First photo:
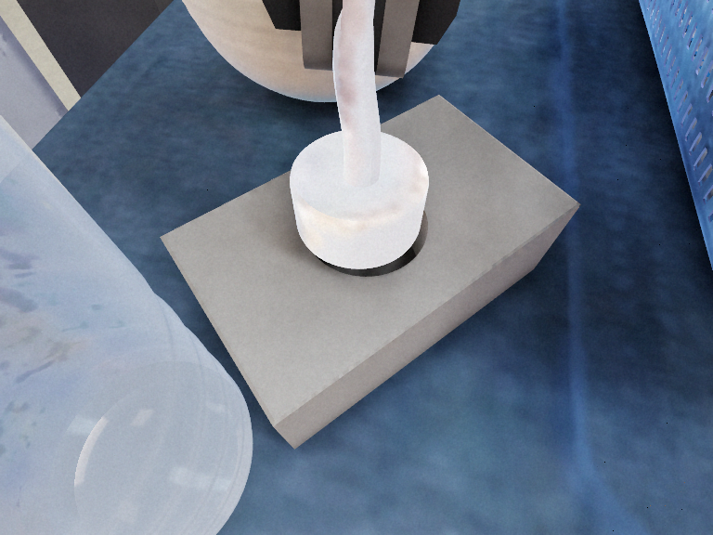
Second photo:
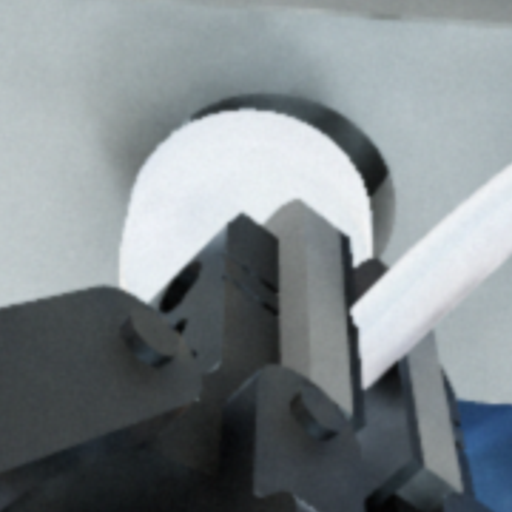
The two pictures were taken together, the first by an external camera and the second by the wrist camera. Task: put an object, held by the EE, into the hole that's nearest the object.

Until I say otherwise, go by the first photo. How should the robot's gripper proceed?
Swing the object's rear end 4 degrees closer to the camera, pivoting on its leading end. Shift the object 1.9 mm right and 1.7 mm farther from the camera. Then guide it straight in.
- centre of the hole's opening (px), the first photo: (365, 222)
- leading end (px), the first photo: (358, 221)
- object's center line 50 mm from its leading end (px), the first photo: (363, 6)
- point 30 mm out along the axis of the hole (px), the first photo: (369, 130)
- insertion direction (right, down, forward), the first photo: [0.00, 0.51, 0.86]
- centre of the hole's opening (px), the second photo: (271, 205)
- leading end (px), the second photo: (250, 214)
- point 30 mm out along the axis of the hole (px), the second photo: (252, 333)
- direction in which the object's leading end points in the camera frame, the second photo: [0.00, -0.50, 0.87]
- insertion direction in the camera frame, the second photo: [0.05, -0.54, 0.84]
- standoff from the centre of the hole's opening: 2.4 mm
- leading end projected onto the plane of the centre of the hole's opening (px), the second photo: (251, 205)
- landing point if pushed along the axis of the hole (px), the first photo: (358, 227)
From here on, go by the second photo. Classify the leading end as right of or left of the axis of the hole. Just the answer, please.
left
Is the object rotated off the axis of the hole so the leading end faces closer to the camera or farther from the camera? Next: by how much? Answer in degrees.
farther, 3 degrees
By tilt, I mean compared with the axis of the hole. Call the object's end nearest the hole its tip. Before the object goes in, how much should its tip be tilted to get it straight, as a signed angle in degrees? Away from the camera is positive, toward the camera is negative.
-3°
